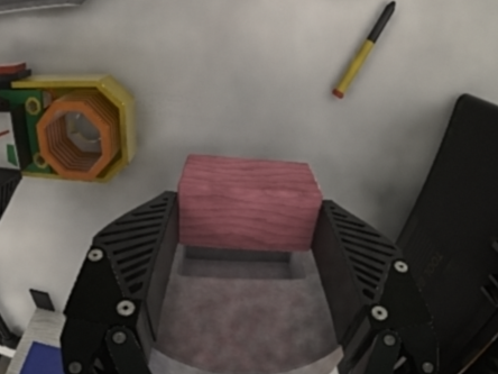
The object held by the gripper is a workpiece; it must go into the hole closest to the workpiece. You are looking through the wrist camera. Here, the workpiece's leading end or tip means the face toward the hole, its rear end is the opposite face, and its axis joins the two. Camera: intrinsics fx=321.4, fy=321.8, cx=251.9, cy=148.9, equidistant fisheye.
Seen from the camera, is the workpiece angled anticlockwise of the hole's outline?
No

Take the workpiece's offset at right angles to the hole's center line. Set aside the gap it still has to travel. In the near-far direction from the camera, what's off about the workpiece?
It's too far from the camera.

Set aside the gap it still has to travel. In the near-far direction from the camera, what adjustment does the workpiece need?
Move it nearer the camera.

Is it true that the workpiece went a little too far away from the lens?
Yes
